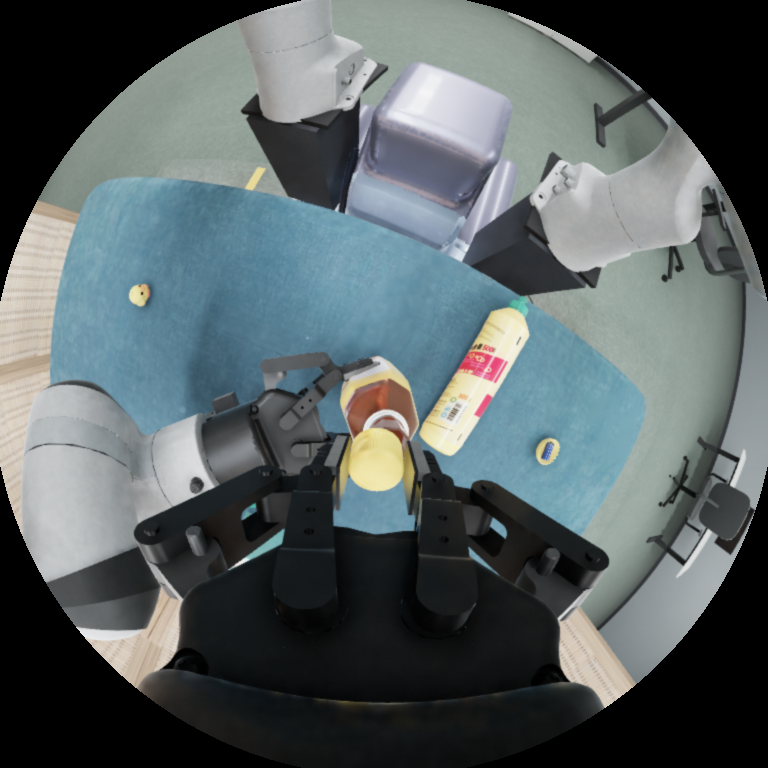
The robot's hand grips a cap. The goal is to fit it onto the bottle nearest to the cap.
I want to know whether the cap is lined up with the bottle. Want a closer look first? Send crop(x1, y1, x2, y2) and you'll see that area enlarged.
crop(310, 370, 440, 500)
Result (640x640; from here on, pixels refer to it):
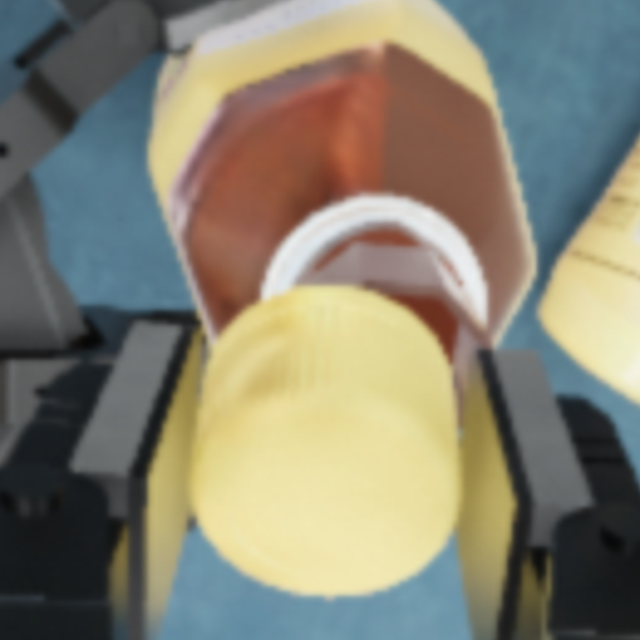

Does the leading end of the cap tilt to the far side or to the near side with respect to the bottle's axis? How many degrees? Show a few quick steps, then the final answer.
Leading end at (333, 392)
10 mm back along its center line: (331, 446)
If it were straight, that would be at (339, 432)
The difference has a component of 13.5 px to the far side
At about 8.1 px/mm, that's 13.5 / 8.1 = 1.7 mm
Its back end leans asin(1.7 / 10) = 10° that way, so its leading end points to the near side
Answer: Near side, 10°

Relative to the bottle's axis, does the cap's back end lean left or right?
Left
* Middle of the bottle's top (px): (392, 374)
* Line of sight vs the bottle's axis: 26°
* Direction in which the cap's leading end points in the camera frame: [0.00, -0.38, 0.92]
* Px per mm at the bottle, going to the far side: 7.6
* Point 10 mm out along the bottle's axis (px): (402, 411)
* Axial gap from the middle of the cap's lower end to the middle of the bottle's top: 3.9 mm
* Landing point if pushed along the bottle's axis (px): (331, 378)
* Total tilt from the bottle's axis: 12°
